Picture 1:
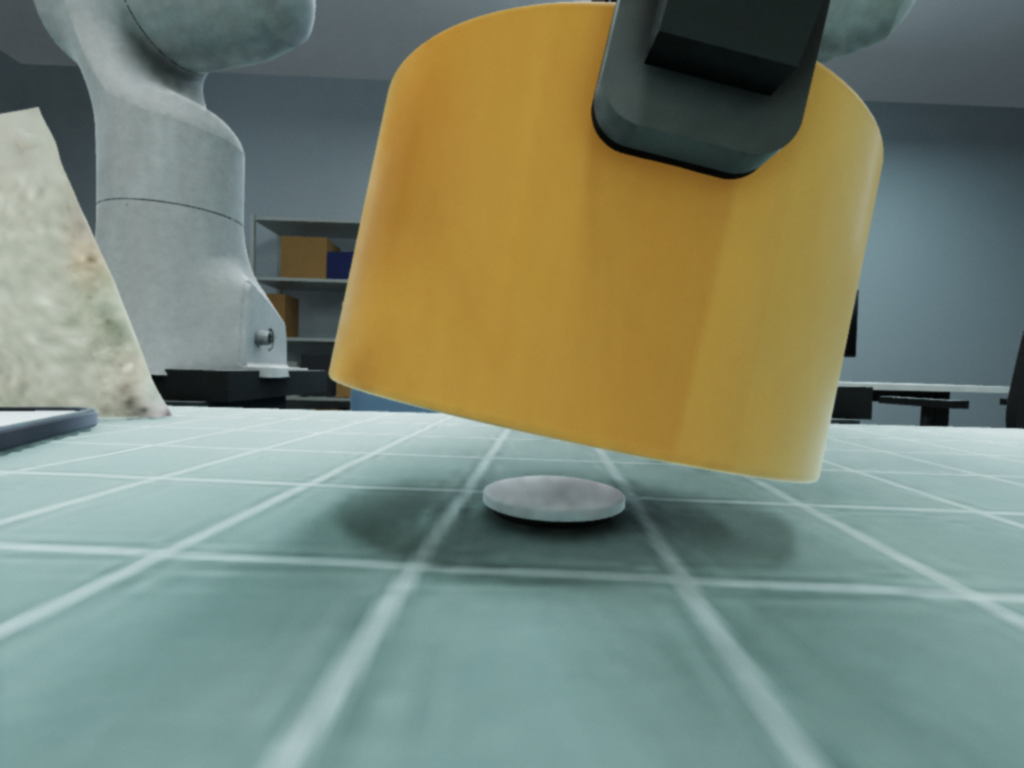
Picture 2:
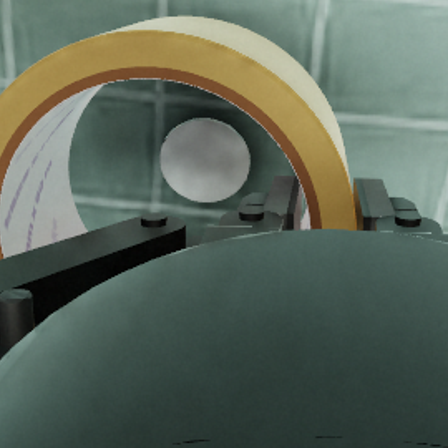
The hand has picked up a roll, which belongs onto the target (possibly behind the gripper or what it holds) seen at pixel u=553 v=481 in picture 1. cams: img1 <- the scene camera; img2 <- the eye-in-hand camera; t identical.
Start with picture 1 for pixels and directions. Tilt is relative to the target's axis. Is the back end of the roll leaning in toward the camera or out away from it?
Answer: away
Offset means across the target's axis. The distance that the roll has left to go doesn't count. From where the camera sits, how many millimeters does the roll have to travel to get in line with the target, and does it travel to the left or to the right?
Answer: 1.2 mm, to the left
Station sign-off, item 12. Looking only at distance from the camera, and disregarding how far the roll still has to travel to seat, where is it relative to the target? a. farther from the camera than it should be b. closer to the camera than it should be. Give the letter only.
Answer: a
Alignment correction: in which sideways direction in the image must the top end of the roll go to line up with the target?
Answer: Left
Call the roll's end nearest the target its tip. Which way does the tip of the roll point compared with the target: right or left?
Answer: Left
